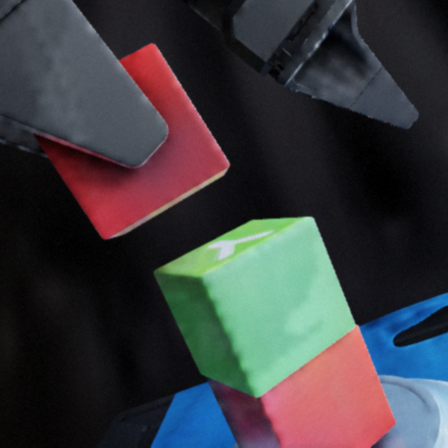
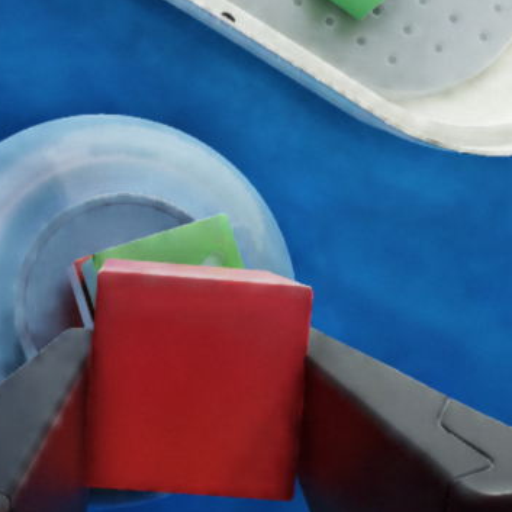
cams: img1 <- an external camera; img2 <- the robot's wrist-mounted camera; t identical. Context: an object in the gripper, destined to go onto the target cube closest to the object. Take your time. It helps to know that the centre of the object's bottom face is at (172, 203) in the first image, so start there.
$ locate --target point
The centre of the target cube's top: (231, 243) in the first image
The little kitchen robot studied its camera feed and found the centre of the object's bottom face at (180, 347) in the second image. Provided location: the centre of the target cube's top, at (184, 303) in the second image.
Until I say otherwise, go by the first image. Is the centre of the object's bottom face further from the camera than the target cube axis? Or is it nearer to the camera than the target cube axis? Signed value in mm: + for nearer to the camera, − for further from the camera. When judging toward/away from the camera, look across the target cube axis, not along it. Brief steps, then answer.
The first image: leading end at (172, 203), target cube at (231, 243)
The second image: leading end at (180, 347), target cube at (184, 303)
Let g be the gap along the axis, d the offset away from the first image's camera, and s the offset to the right in the first image
s ≈ -8.4 mm
In the first image it looks 13.7 mm out along the axis: 0.98 g + 0.2 d + 0.01 s = 13.7
In the second image it looks -1.4 mm out along the axis: 0.23 g - 0.96 d + 0.16 s = -1.4
Solving: g = 13.4 mm, d = 3.3 mm
Answer: -3.3
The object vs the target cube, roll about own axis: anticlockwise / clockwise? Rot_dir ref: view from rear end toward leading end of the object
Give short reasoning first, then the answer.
Across its leading end, its midline runs from (113, 238) to (228, 170)
Matched to the target cube, that would run from (114, 236) to (223, 174)
So it's rolled about 22° clockwise
Answer: Clockwise
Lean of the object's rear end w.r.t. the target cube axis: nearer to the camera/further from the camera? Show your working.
If it were straight, the object would be seen about 84° from end-on
It's seen about 92° from end-on
Its rear end leans 92 - 84 = 8° further from the camera, so its leading end points nearer to the camera
Answer: Further
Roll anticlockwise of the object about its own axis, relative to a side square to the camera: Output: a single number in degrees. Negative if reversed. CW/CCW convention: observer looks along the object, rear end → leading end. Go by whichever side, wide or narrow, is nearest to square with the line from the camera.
-2
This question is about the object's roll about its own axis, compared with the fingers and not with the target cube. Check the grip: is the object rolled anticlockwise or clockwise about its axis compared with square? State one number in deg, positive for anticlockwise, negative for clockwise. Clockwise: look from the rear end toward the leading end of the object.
-6
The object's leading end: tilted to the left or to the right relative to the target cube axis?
Right
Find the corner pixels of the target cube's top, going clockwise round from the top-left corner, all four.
(150, 271), (252, 219), (314, 215), (202, 276)
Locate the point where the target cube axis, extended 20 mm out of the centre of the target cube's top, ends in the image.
(196, 163)
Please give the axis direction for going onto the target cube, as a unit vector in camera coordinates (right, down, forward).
[0.34, 0.91, 0.23]
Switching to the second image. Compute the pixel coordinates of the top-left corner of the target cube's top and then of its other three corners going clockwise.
(90, 254), (227, 211), (274, 350), (138, 399)
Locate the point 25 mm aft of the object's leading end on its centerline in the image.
(194, 380)
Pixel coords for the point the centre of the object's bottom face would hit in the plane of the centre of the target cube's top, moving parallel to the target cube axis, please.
(165, 344)
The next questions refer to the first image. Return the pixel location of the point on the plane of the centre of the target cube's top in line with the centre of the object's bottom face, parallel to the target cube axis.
(196, 256)
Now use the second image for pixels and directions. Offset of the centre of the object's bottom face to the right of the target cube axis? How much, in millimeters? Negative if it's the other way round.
-3.7
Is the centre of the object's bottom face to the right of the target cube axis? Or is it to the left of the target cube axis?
Left
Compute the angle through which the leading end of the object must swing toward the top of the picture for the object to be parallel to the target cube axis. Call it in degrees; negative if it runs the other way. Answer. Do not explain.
-8
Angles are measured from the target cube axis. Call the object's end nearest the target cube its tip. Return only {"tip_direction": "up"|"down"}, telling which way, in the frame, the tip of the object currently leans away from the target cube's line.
{"tip_direction": "up"}
